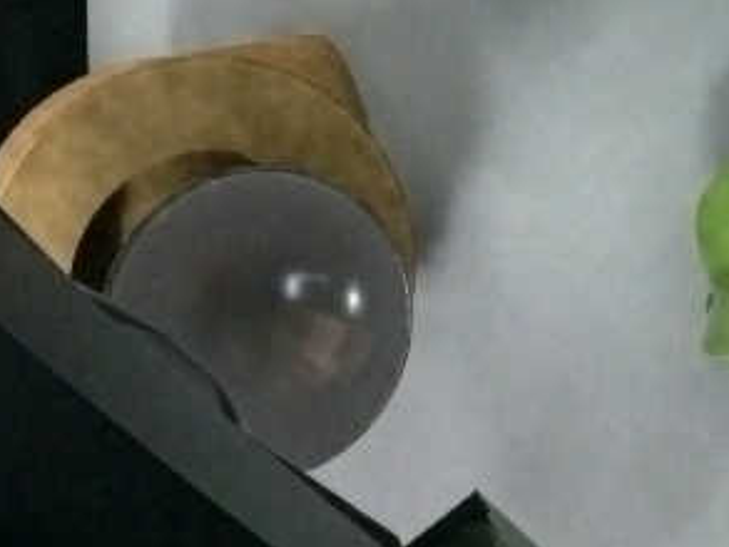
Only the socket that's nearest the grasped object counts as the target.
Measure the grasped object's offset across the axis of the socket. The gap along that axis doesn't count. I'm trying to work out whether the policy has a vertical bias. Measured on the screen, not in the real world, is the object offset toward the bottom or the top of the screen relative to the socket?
Bottom
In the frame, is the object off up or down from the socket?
down
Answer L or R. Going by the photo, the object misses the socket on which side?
R
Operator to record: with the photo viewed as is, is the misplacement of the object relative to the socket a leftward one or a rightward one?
Rightward
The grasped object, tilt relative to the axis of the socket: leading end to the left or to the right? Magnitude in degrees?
4 degrees right
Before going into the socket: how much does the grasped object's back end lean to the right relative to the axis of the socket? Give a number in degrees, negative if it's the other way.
-4
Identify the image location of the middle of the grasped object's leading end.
(224, 301)
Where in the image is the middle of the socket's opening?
(211, 291)
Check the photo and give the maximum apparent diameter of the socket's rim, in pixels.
284
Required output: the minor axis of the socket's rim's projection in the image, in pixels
264
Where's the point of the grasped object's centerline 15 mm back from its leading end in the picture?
(245, 316)
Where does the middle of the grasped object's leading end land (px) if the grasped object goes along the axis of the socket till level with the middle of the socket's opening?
(223, 300)
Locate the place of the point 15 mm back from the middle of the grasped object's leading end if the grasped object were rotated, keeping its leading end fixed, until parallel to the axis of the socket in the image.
(251, 321)
